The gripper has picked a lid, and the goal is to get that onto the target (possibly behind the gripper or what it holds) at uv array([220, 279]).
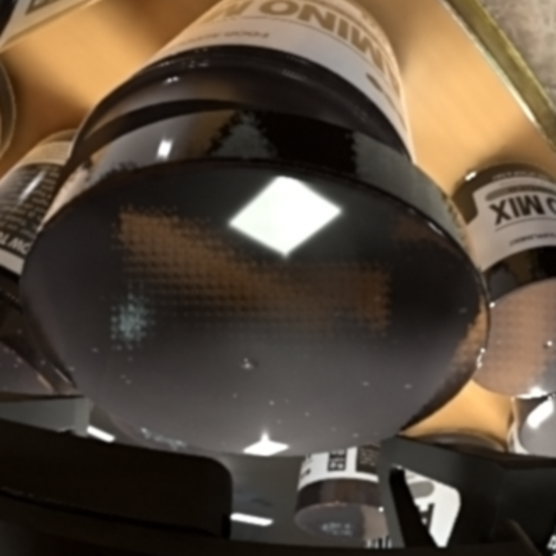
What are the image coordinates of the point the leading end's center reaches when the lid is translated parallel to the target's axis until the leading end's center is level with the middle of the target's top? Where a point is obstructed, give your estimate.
x=261, y=282

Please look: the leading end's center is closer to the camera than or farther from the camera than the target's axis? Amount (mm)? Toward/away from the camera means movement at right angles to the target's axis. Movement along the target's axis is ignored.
Closer, 3.7 mm

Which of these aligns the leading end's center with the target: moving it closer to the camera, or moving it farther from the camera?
Farther

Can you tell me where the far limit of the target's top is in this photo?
x=193, y=383

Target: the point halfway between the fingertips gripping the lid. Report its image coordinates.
x=234, y=437

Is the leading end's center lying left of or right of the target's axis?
Right

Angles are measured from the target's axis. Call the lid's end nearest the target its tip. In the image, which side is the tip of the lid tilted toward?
Left

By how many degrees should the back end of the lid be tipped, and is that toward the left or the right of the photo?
6°, toward the left.

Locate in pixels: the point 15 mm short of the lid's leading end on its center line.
x=250, y=350

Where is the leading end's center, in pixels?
x=255, y=306

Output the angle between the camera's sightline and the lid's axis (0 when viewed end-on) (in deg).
51 degrees

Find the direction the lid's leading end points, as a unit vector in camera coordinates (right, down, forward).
[0.07, -0.69, 0.72]

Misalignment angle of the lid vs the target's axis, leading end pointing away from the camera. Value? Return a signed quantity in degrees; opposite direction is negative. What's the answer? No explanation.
-4

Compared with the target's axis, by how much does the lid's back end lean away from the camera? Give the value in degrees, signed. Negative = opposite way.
4

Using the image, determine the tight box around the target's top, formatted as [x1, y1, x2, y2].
[48, 99, 414, 394]

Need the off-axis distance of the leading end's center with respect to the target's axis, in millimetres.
12.4 mm
